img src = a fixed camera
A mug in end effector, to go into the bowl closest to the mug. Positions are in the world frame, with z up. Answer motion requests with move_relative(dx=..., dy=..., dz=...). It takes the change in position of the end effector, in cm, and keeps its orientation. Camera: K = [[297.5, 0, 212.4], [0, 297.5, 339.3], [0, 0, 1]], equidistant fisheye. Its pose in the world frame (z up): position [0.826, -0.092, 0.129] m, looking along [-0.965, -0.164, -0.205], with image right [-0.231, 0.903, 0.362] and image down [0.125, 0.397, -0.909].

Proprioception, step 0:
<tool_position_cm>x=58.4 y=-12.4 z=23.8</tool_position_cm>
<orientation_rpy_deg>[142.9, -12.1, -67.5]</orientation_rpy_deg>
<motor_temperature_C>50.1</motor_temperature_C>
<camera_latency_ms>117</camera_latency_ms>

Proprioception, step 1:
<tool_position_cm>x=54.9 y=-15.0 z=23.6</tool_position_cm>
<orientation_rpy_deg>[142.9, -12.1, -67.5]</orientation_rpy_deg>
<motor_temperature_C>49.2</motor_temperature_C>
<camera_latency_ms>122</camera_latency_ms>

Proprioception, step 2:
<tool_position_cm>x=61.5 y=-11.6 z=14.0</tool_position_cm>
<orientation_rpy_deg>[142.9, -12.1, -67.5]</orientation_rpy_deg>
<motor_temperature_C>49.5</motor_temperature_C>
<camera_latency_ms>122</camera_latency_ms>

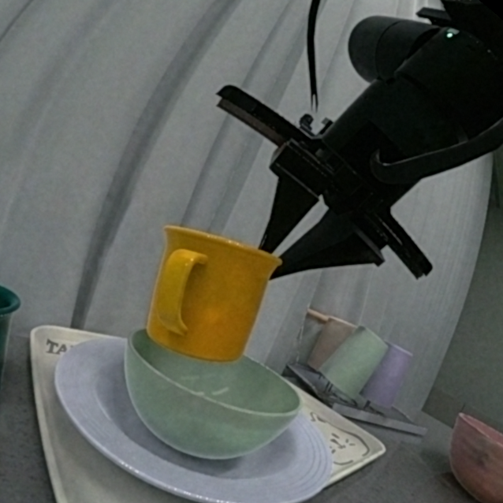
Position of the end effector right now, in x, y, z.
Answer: x=61.5 y=-11.6 z=14.0
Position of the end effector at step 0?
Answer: x=58.4 y=-12.4 z=23.8
